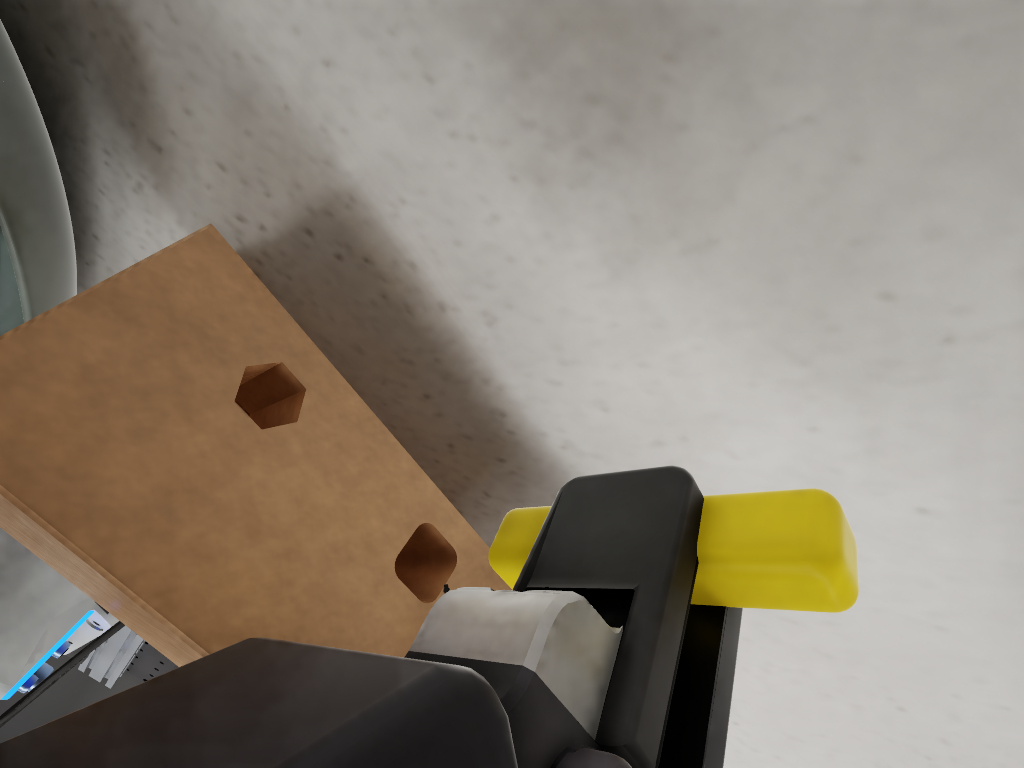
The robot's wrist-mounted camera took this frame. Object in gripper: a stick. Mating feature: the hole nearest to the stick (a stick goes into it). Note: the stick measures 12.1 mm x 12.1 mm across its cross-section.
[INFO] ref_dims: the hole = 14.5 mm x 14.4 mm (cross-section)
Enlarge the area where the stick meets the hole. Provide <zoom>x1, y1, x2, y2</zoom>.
<zoom>190, 238, 720, 768</zoom>
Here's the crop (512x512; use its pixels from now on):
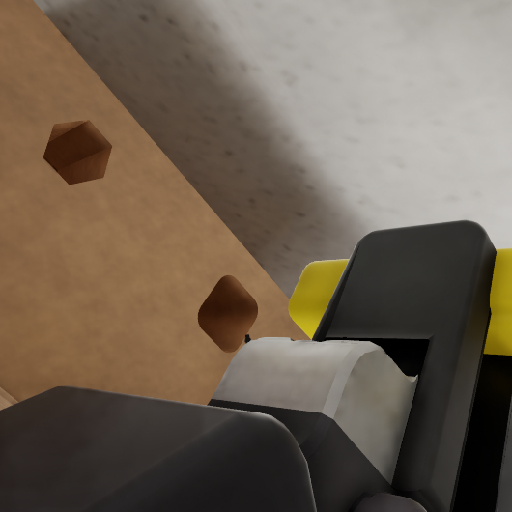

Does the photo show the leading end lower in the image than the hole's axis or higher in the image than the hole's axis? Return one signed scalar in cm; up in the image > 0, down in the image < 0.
0.20

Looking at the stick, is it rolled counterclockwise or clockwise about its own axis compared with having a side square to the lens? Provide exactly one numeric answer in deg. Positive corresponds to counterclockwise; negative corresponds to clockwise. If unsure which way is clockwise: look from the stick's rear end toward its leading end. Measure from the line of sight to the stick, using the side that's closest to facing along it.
-35

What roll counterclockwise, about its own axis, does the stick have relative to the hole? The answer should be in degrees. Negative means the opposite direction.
5

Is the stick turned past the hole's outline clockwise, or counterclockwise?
counterclockwise

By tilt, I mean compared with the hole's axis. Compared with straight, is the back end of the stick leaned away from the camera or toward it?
Away from the camera

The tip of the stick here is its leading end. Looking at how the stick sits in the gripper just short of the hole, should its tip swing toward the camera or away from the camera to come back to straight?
Its tip should swing 5° away from the camera.

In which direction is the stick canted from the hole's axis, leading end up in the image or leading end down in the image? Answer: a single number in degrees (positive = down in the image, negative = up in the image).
-1

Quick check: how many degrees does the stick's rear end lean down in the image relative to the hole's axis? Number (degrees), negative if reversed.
1

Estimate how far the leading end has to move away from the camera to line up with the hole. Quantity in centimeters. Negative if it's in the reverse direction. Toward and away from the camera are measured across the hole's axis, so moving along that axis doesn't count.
0.82

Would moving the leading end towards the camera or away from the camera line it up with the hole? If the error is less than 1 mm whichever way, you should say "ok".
away

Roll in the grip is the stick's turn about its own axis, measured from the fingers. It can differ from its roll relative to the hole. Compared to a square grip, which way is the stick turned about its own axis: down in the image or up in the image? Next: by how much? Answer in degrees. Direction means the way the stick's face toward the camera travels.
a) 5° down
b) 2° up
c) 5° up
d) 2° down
a
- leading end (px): (308, 302)
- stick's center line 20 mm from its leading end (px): (403, 302)
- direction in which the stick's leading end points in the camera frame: [-0.77, 0.19, 0.62]
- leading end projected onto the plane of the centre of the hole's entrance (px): (200, 304)
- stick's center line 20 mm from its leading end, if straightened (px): (397, 300)
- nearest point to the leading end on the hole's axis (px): (338, 313)
